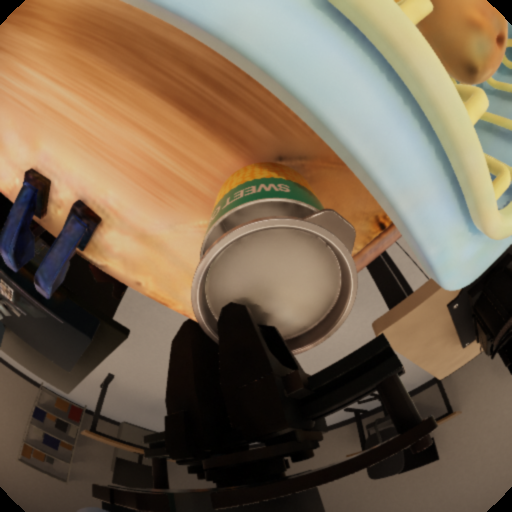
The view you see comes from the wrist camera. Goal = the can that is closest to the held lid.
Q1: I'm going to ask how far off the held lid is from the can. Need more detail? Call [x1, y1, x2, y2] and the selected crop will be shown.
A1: [140, 120, 420, 400]
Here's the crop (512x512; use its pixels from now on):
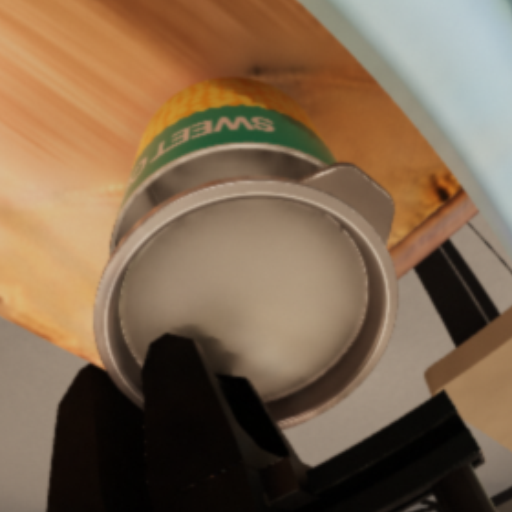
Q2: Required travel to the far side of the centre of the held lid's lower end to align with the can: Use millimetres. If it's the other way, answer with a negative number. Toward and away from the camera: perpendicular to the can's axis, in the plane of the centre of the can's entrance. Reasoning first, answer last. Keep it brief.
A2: Leading end at [246, 310], can at [242, 268]
Gap along the axis ≈ 9.7 mm
Pushed straight in, it lands at [242, 280]
Its miss has a component of 12.4 px to the far side
Scale that way ≈ 3.37 px/mm
Offset = 12.4 / 3.37 = 3.7 mm
Answer: -3.7
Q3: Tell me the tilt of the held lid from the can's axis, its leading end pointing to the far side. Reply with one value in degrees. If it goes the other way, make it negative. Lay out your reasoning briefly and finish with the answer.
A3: Leading end at [246, 310]
10 mm back along its center line: [252, 338]
If it were straight, that would be at [249, 345]
The difference has a component of 6.6 px to the near side
At about 3.34 px/mm, that's 6.6 / 3.34 = 2.0 mm
Its tail end leans asin(2.0 / 10) = 12° that way, so its leading end points to the far side
Answer: 12
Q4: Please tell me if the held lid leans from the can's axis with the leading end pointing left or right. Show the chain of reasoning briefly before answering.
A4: Leading end at [246, 310]
10 mm back along its center line: [252, 338]
If it were straight, that would be at [249, 345]
The difference has a component of 3.2 px right
At about 5.13 px/mm, that's 3.2 / 5.13 = 0.6 mm
Its tail end leans asin(0.6 / 10) = 3° that way, so its leading end points left
Answer: Left
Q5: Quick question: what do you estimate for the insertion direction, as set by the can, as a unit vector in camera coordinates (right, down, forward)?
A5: [-0.02, -0.59, 0.81]
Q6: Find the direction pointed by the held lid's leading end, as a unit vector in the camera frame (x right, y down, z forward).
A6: [-0.06, -0.42, 0.91]
